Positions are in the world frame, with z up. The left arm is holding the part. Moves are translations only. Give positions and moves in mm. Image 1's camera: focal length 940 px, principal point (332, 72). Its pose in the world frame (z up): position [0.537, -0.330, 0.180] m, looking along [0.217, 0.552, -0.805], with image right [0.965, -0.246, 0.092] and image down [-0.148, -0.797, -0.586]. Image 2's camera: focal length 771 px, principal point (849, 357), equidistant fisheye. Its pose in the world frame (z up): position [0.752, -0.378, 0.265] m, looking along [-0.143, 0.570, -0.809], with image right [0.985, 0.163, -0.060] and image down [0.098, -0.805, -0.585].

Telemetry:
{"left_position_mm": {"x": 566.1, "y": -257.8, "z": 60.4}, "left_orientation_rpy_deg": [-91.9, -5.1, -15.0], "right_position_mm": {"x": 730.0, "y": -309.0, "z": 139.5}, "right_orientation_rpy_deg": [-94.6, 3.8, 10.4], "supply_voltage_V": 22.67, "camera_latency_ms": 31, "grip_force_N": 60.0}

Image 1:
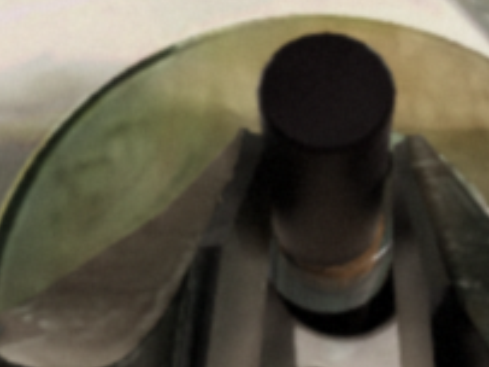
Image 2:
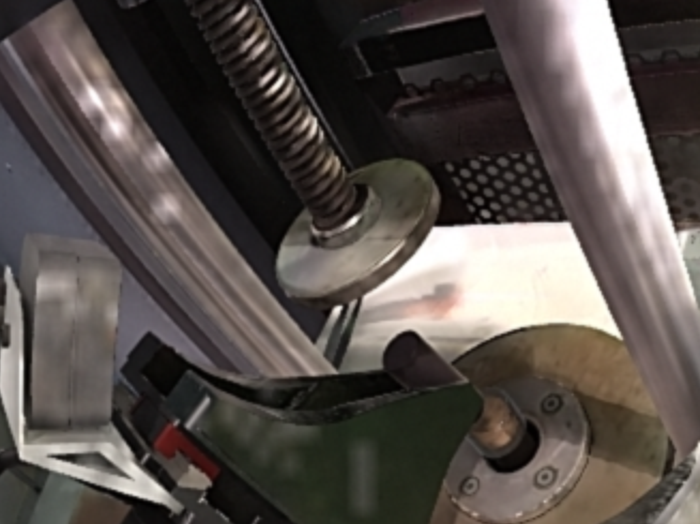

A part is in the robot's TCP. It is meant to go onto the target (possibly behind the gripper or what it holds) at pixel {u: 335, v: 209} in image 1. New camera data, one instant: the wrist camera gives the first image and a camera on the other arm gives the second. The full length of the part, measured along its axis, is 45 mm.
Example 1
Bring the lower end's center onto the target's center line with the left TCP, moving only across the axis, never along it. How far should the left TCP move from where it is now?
{"x": 2.9, "y": 3.7, "z": 0.0}
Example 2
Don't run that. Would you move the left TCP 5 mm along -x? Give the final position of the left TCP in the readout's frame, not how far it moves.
{"x": 561.1, "y": -257.8, "z": 60.4}
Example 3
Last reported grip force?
60.0 N
